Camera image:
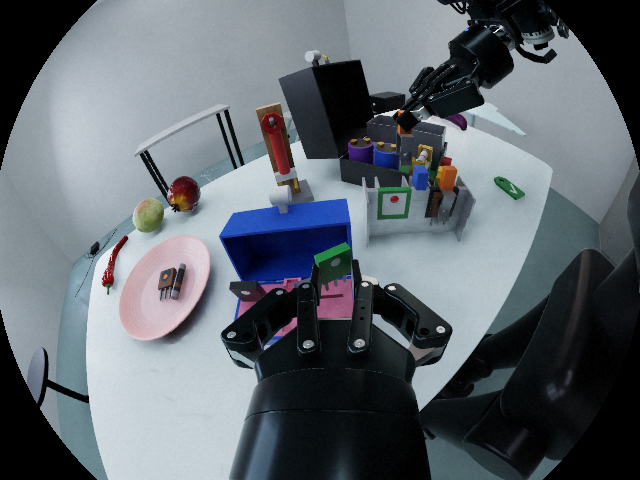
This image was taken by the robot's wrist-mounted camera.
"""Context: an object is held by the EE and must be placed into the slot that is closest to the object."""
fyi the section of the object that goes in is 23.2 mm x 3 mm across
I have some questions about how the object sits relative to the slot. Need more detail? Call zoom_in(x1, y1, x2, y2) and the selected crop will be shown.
zoom_in(290, 220, 390, 320)
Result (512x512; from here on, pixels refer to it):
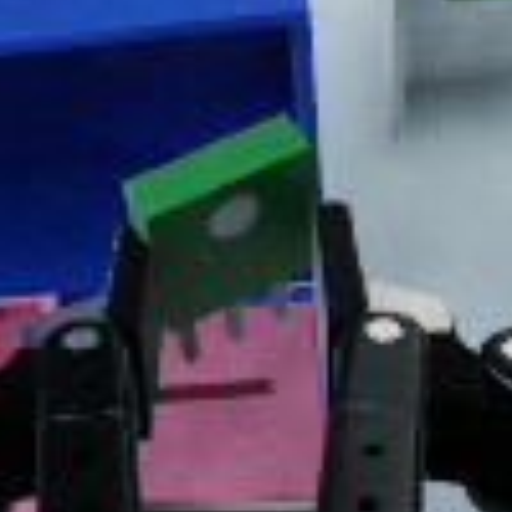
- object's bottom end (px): (236, 341)
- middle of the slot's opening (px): (213, 391)
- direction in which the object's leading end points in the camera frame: [0.11, 0.69, 0.71]
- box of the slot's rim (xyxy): [154, 378, 272, 403]
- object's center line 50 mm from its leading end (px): (219, 179)
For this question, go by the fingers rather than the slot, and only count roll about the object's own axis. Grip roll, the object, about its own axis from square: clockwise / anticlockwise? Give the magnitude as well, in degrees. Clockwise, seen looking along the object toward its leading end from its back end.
anticlockwise, 27°
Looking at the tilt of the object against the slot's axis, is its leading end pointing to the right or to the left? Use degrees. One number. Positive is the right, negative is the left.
-2
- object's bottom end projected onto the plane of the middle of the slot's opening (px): (242, 381)
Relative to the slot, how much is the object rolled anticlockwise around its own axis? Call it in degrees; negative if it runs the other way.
25
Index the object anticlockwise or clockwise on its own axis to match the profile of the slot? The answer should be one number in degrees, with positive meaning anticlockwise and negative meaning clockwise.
-25
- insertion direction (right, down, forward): [0.14, 0.68, 0.72]
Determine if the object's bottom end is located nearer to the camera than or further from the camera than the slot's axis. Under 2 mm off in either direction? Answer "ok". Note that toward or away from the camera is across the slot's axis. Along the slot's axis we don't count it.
ok
